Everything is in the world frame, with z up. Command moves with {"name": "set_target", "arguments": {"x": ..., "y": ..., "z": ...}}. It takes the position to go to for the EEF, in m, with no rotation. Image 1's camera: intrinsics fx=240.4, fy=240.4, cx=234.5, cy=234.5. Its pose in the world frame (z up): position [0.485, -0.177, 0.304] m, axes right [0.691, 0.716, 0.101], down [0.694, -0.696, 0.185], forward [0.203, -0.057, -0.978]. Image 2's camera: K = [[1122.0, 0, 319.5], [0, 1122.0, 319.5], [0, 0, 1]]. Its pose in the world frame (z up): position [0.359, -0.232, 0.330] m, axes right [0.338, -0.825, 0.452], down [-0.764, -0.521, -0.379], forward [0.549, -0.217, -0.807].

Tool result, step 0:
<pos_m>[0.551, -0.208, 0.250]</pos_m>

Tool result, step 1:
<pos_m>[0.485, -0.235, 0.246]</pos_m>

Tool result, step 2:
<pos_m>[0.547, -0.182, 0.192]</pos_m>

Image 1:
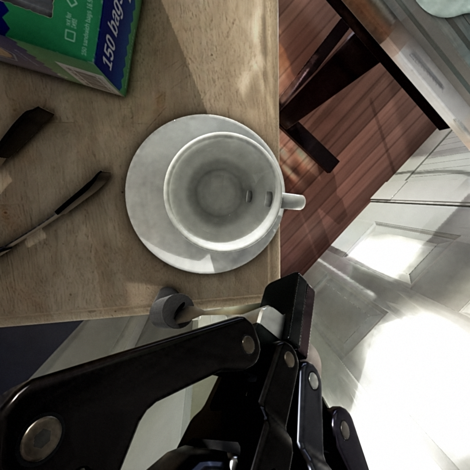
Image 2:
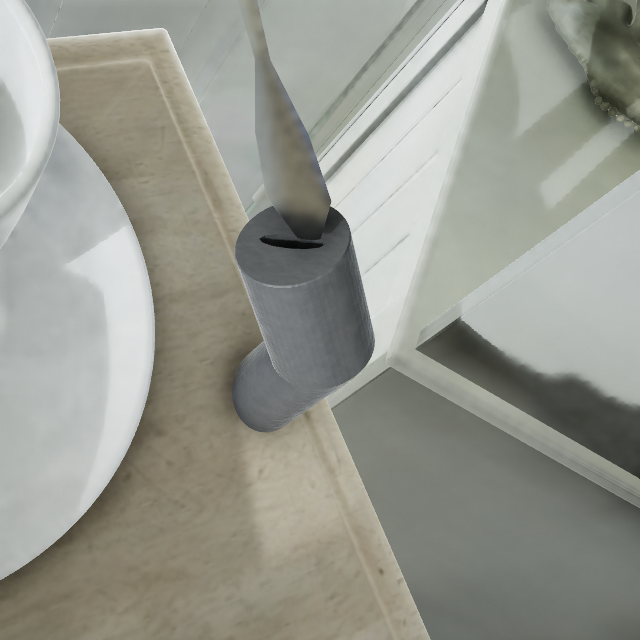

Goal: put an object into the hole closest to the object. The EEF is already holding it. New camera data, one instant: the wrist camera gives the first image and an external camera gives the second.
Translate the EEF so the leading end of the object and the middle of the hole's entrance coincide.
{"name": "set_target", "arguments": {"x": 0.547, "y": -0.179, "z": 0.186}}
